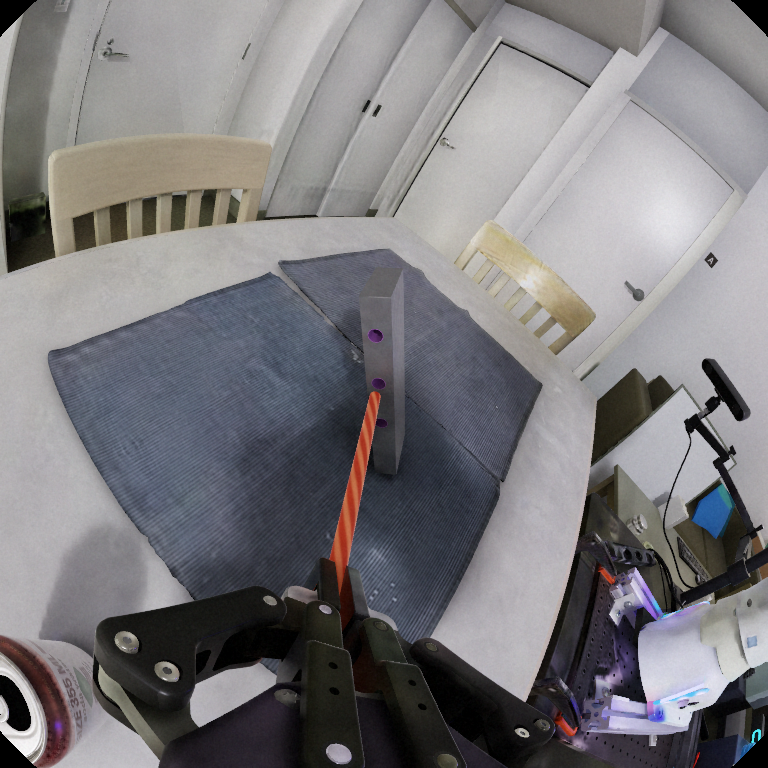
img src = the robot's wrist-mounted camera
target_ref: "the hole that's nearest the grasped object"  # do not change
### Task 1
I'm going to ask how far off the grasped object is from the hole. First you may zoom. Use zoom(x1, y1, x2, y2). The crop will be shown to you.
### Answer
zoom(340, 350, 440, 450)
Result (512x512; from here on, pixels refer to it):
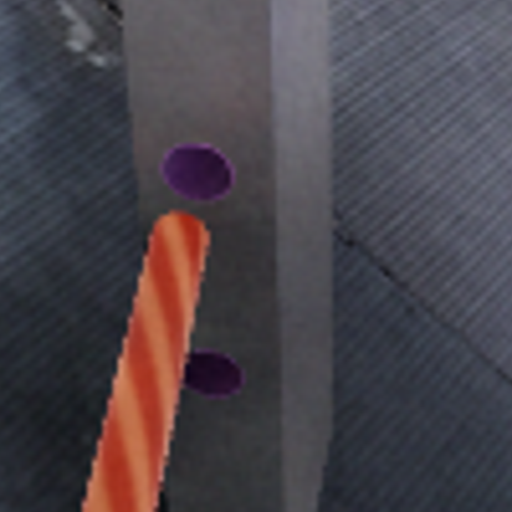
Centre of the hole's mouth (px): [197, 172]
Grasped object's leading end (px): [180, 235]
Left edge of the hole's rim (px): [164, 162]
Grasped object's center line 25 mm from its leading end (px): [160, 323]
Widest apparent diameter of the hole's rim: 69 px
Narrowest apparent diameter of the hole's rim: 52 px
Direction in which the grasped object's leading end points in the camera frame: [0.09, -0.46, 0.88]
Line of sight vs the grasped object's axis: 30°
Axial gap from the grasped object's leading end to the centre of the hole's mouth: 0.0074 m
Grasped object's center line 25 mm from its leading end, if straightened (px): [143, 350]
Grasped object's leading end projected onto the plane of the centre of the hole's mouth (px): [190, 204]

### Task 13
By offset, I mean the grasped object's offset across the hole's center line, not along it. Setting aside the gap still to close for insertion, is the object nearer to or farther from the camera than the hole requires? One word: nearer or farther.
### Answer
farther

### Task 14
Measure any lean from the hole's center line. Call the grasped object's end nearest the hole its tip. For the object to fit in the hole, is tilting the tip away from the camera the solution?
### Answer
No

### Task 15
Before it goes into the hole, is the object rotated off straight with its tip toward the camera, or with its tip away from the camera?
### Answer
It's rotated with its tip away from the camera.
